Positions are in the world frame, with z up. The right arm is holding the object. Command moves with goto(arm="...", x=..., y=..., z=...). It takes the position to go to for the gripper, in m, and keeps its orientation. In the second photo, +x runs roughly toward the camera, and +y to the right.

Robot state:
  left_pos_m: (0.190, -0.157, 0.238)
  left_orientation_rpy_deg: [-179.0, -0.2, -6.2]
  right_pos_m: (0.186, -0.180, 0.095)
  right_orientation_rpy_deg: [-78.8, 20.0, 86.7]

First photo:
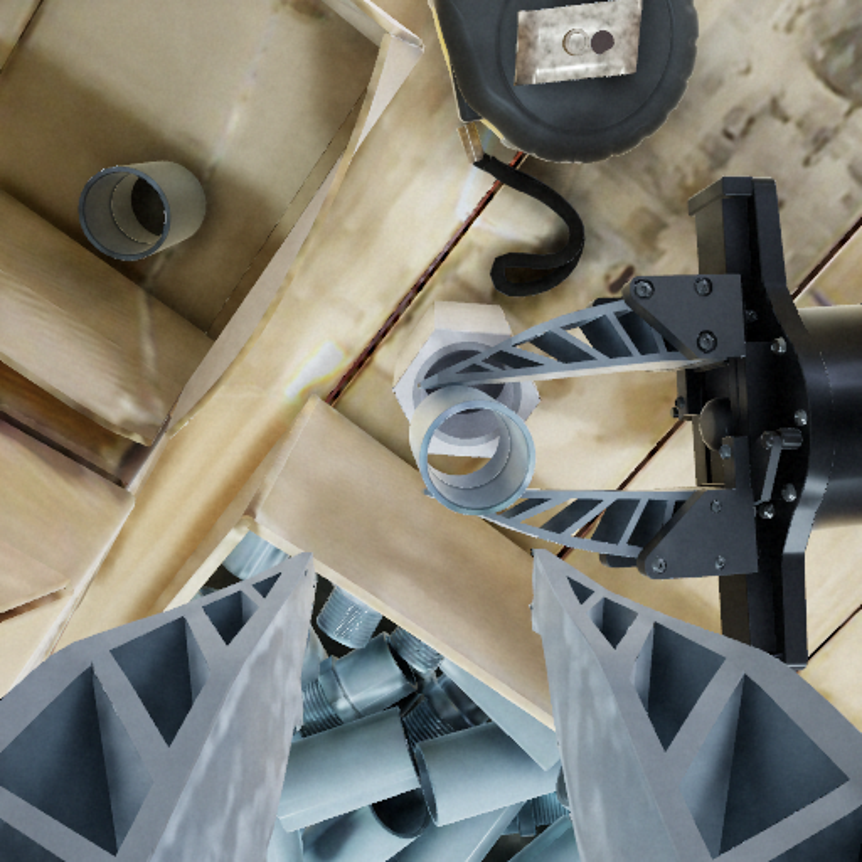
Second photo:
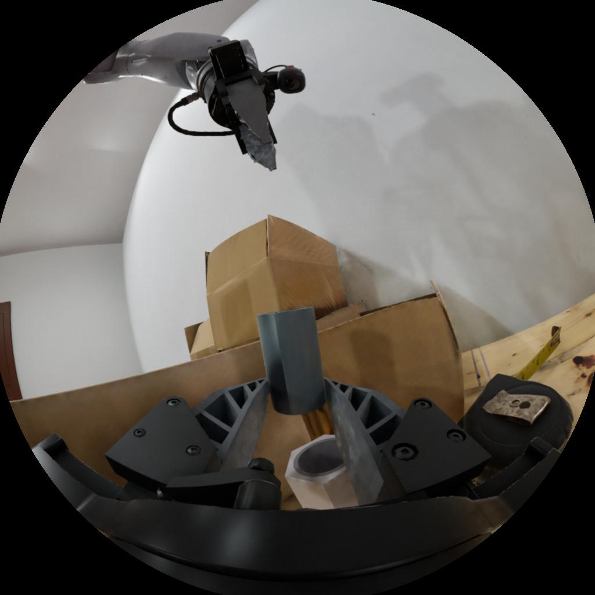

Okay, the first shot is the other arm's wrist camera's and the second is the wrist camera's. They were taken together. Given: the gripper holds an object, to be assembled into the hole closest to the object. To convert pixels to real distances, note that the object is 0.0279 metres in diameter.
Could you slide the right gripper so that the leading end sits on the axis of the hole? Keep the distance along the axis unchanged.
goto(arm="right", x=0.190, y=-0.179, z=0.095)

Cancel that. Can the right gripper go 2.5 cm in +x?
goto(arm="right", x=0.211, y=-0.180, z=0.095)
